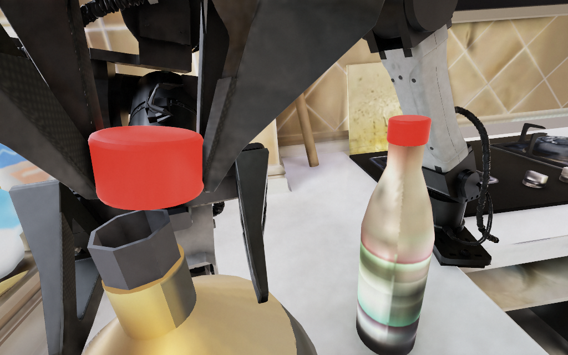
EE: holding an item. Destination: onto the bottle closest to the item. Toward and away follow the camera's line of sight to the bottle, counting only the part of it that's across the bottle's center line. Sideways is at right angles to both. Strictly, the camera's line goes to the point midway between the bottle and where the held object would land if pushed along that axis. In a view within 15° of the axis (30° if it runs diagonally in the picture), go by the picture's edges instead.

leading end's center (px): x=155, y=191
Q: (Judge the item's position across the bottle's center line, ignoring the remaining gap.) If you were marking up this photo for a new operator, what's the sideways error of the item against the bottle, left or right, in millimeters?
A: Right, 10 mm
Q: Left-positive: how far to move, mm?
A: 10 mm
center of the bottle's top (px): x=131, y=226
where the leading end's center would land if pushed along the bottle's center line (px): x=164, y=220
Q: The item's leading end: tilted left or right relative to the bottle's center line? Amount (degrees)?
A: 10° left
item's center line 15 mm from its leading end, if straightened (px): x=142, y=149
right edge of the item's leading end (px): x=201, y=185
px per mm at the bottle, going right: 3.4
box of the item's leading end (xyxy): [98, 176, 203, 212]
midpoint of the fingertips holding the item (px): x=156, y=182
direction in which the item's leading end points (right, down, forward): [-0.09, 0.94, 0.32]
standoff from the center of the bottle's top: 12 mm
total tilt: 10°
